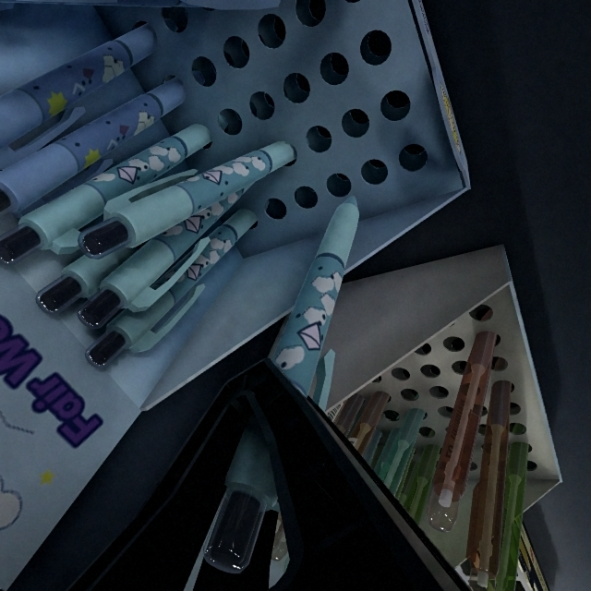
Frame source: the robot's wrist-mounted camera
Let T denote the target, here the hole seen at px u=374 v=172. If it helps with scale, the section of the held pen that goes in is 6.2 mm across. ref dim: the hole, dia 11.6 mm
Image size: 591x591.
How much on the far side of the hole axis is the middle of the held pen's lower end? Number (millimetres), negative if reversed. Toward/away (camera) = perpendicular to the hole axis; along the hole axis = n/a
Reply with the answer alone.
6

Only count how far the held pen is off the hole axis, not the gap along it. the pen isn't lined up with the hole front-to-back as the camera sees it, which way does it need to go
forward, toward the camera

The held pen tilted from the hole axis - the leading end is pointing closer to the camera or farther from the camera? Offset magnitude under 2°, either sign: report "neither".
neither
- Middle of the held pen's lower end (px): (352, 198)
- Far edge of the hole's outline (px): (369, 184)
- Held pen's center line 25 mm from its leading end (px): (342, 228)
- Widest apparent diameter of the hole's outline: 27 px
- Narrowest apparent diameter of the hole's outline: 26 px
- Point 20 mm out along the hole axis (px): (368, 191)
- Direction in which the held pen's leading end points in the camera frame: [0.26, -0.61, 0.75]
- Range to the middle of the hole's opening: 19.9 cm
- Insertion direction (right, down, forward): [0.25, -0.59, 0.76]
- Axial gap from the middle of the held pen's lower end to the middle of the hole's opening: 18 mm
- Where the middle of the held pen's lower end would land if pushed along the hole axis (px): (359, 180)
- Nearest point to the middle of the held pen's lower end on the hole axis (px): (368, 189)
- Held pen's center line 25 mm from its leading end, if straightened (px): (342, 226)
